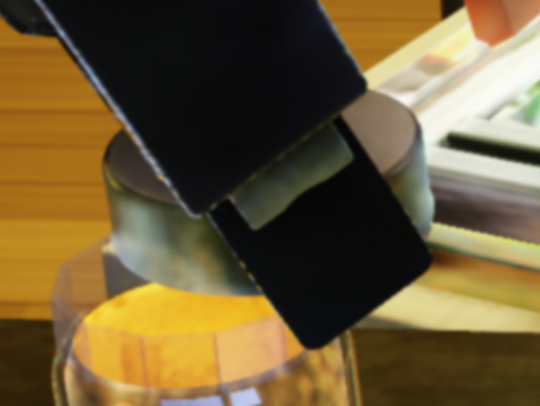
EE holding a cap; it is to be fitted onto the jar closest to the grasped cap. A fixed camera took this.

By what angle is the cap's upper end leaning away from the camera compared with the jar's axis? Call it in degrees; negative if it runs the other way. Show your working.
Leading end at x=272, y=222
10 mm back along its center line: x=266, y=158
If it were straight, that would be at x=266, y=157
The difference has a component of 0.6 px closer to the camera
At about 2.85 px/mm, that's 0.6 / 2.85 = 0.2 mm
Its upper end leans asin(0.2 / 10) = 1° that way, so its leading end points farther from the camera
So: -1
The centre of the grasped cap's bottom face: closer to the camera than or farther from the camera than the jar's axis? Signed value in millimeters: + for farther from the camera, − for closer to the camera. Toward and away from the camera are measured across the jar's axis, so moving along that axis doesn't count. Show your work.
Leading end at x=272, y=222, jar at x=190, y=273
Gap along the axis ≈ 3.9 mm
Pushed straight on, it lands at x=275, y=247
Its miss has a component of 17.8 px farther from the camera
Scale that way ≈ 3.05 px/mm
Offset = 17.8 / 3.05 = 5.8 mm
So: 5.8
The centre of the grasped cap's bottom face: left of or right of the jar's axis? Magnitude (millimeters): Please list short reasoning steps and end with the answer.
Leading end at x=272, y=222, jar at x=190, y=273
Gap along the axis ≈ 3.9 mm
Pushed straight on, it lands at x=275, y=247
Its miss has a component of 86.6 px right
Scale that way ≈ 7.1 px/mm
Offset = 86.6 / 7.1 = 12.2 mm
So: Right, 12.2 mm
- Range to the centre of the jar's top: 44.2 cm
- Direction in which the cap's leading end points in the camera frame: [0.09, 0.92, 0.38]
